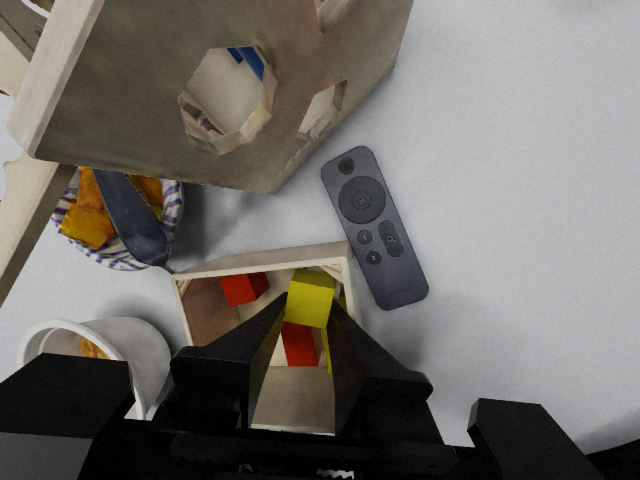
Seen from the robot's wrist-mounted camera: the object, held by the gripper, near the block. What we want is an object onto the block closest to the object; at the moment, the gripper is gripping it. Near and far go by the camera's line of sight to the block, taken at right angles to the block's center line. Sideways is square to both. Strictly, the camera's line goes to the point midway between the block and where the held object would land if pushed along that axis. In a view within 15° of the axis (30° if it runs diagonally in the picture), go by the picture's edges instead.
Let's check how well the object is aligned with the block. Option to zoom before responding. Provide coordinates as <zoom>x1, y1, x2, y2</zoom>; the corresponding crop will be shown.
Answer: <zoom>250, 230, 360, 340</zoom>
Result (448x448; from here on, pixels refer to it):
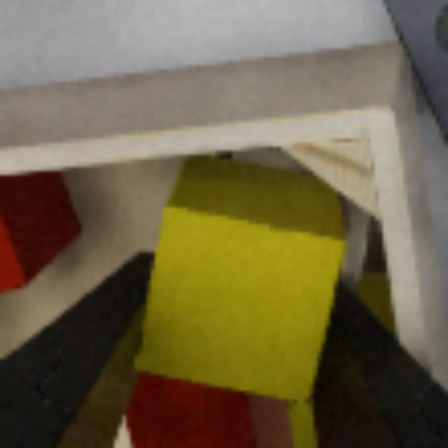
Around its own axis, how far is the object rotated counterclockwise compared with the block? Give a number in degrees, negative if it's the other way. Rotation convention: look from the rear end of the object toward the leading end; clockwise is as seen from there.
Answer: -2
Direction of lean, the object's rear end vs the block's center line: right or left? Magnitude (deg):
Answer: right, 9°
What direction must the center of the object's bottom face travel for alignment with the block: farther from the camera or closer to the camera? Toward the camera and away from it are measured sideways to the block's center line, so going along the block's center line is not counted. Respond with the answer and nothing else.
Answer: closer
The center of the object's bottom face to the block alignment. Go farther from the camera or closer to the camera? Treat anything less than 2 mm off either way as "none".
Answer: closer
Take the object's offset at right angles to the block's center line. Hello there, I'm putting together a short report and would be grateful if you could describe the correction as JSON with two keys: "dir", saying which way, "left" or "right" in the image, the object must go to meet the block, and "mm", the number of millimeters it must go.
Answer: {"dir": "right", "mm": 6.8}
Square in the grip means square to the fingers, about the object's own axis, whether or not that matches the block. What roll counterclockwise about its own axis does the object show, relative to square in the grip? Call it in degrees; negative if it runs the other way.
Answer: -2
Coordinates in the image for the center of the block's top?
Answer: (292, 226)
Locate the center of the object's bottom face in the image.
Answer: (248, 234)
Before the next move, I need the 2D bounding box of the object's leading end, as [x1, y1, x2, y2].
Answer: [162, 149, 338, 316]
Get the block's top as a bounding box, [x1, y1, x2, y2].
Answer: [208, 138, 382, 313]
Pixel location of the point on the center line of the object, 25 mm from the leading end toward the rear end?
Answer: (239, 301)
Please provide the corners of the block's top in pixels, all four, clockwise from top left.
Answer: (231, 138), (382, 173), (353, 313), (208, 276)
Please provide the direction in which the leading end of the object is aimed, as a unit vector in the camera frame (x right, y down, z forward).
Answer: [0.02, -0.19, 0.98]
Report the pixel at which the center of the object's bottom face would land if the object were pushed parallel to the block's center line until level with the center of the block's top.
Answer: (252, 228)
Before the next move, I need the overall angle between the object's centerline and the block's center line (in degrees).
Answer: 9°
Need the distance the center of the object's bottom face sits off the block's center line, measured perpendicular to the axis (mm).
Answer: 8.1 mm
